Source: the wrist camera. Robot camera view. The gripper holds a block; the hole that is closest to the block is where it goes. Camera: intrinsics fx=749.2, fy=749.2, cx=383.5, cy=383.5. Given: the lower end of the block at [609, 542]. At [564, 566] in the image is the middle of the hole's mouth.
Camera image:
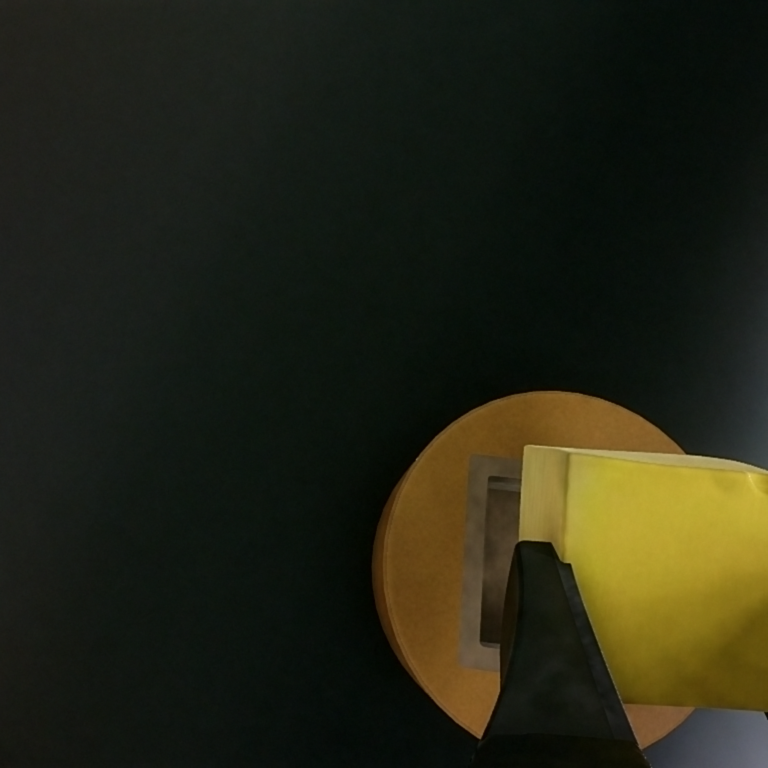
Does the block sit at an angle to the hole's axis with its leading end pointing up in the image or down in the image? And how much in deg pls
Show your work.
Leading end at [609, 542]
30 mm back along its center line: [668, 580]
If it were straight, that would be at [685, 532]
The difference has a component of 46.5 px down in the image
At about 7.08 px/mm, that's 46.5 / 7.08 = 6.6 mm
Its rear end leans asin(6.6 / 30) = 13° that way, so its leading end points up in the image
Answer: 13 deg up

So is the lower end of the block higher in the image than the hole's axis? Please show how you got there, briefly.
Leading end at [609, 542], hole at [564, 566]
Gap along the axis ≈ 29.4 mm
Pushed straight in, it lands at [560, 548]
Its miss has a component of 17.9 px up in the image
Scale that way ≈ 4.62 px/mm
Offset = 17.9 / 4.62 = 3.9 mm
Answer: Yes

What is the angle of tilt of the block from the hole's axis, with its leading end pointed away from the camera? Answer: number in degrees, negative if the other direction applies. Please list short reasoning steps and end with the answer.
Leading end at [609, 542]
30 mm back along its center line: [668, 580]
If it were straight, that would be at [685, 532]
The difference has a component of 22.5 px closer to the camera
At about 6.52 px/mm, that's 22.5 / 6.52 = 3.5 mm
Its rear end leans asin(3.5 / 30) = 7° that way, so its leading end points farther from the camera
Answer: 7

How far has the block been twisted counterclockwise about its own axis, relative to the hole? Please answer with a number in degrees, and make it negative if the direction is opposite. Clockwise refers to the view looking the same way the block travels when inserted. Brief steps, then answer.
Across its leading end, its midline runs from [604, 635] to [613, 449]
Matched to the hole, that would run from [602, 635] to [616, 450]
So it's rolled about 2° counterclockwise
Answer: 2

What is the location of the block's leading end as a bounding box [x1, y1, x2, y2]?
[513, 444, 705, 641]

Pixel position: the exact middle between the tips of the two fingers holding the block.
[651, 601]

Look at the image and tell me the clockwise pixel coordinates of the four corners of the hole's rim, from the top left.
[486, 475], [642, 489], [644, 661], [479, 648]

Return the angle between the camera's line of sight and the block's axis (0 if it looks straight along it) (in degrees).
19

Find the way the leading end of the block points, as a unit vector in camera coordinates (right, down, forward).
[0.01, 0.03, 1.00]

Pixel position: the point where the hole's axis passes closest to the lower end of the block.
[614, 563]
